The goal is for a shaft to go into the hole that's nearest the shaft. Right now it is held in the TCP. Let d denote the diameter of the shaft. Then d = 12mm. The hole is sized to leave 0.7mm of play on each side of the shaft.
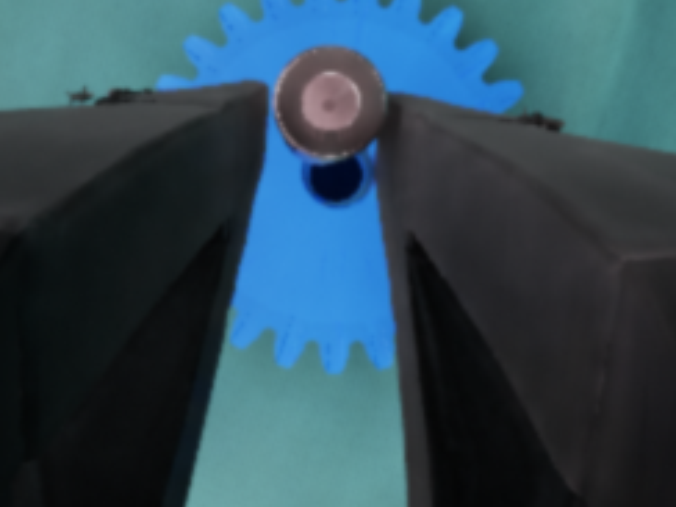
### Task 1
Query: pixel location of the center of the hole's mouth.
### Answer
(339, 170)
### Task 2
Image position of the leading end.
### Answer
(319, 127)
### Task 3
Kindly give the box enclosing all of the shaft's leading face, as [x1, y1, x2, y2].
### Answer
[282, 91, 355, 164]
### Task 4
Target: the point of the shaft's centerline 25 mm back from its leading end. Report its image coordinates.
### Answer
(323, 117)
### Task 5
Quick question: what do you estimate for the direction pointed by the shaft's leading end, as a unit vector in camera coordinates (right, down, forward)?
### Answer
[0.04, 0.10, 0.99]
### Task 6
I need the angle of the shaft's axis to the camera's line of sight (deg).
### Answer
3
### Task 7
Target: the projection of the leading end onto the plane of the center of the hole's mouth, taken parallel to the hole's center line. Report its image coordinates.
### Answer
(320, 138)
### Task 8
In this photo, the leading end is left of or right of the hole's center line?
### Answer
Left
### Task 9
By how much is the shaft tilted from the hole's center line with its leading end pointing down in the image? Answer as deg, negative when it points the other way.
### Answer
-1
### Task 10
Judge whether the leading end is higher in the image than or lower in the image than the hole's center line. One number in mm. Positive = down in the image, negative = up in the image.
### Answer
-6
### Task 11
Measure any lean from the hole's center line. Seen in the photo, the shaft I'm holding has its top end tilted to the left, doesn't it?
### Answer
No
